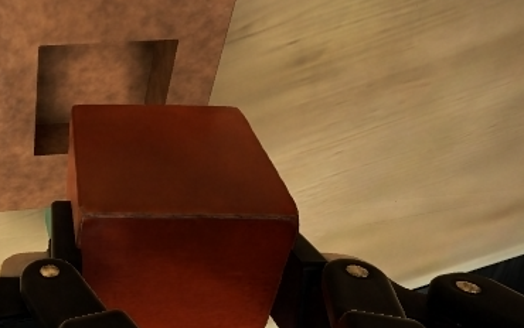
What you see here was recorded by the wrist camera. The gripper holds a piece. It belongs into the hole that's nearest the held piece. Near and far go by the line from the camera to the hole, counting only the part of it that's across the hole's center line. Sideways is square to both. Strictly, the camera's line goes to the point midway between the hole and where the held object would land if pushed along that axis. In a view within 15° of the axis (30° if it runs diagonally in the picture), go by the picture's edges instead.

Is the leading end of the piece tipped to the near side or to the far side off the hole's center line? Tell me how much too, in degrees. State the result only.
Far side, 9°
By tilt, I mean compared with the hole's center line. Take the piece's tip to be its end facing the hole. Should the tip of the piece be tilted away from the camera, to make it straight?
No
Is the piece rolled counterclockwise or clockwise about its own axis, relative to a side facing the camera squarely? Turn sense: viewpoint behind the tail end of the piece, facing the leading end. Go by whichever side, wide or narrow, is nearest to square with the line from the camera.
Clockwise
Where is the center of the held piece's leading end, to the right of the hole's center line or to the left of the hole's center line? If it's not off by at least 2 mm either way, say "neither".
Right
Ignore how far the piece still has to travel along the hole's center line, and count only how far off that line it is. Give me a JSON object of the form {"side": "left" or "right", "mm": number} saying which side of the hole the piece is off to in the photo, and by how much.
{"side": "right", "mm": 4}
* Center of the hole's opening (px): (102, 100)
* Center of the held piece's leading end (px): (145, 170)
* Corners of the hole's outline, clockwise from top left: (38, 45), (179, 39), (156, 147), (33, 156)
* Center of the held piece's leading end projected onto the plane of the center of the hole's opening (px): (112, 97)
